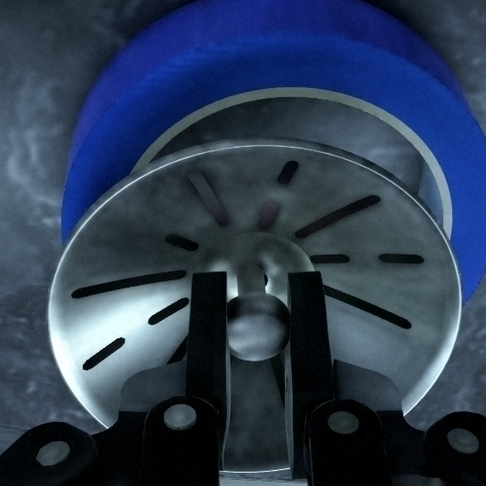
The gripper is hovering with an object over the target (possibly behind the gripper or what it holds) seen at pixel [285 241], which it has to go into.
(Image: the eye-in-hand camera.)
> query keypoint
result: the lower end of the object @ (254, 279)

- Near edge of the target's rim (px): (270, 96)
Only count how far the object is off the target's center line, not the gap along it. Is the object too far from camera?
No
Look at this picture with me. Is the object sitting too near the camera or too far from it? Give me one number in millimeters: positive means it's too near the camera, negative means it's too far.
+3.4 mm
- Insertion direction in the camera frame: [-0.09, -0.62, 0.78]
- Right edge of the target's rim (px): (444, 222)
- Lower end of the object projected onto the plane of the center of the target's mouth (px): (250, 234)
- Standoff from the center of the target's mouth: 17.2 mm
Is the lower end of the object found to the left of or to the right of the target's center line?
Left
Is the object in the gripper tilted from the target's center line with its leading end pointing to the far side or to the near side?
Far side
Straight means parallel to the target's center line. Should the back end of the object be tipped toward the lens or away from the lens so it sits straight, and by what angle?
Away from the lens, 4°
